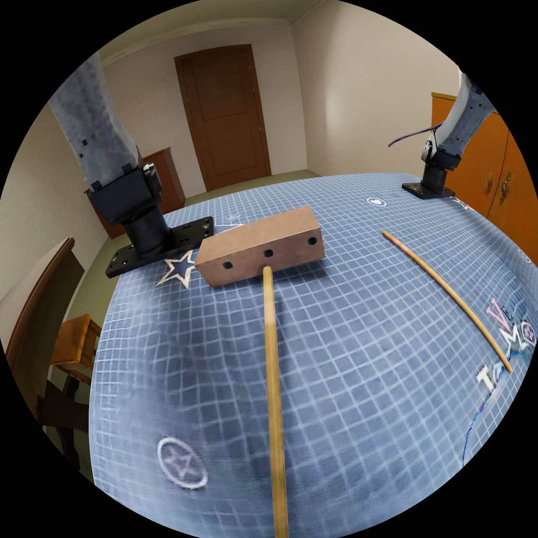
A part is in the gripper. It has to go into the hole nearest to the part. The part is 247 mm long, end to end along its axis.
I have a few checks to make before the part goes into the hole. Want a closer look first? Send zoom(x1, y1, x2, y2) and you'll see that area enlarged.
zoom(220, 230, 320, 330)
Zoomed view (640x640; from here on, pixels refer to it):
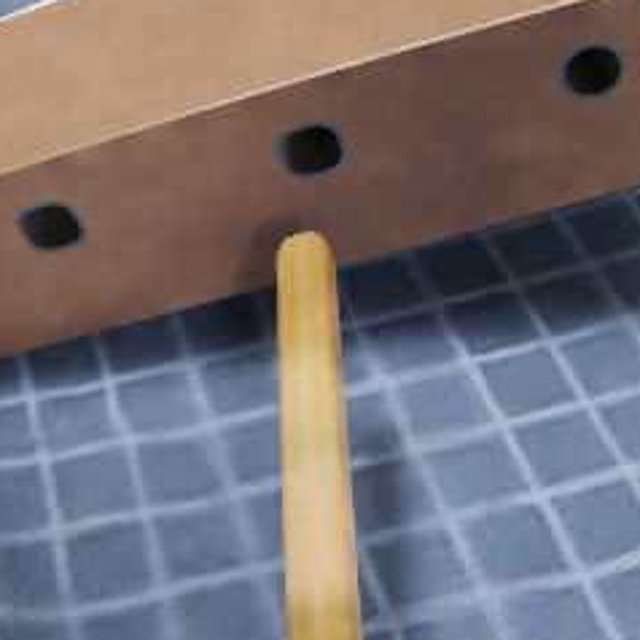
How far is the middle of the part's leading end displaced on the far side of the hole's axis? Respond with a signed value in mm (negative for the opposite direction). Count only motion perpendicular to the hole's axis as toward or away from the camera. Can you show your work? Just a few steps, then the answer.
Leading end at (305, 245), hole at (311, 150)
Gap along the axis ≈ 15.7 mm
Pushed straight in, it lands at (300, 167)
Its miss has a component of 15.9 px to the far side
Scale that way ≈ 5.58 px/mm
Offset = 15.9 / 5.58 = 2.8 mm
Answer: +2.8
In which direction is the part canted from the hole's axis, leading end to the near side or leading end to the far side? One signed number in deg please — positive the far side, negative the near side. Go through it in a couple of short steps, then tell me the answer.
If it were straight, the part would be seen about 43° from end-on
It's seen about 42° from end-on
Its tail end leans 43 - 42 = 1° to the near side, so its leading end points to the far side
Answer: +1
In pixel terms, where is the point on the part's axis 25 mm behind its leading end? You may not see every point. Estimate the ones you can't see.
(312, 391)
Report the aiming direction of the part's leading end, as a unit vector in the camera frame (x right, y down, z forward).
[-0.04, -0.68, 0.73]
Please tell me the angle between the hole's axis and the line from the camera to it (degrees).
39
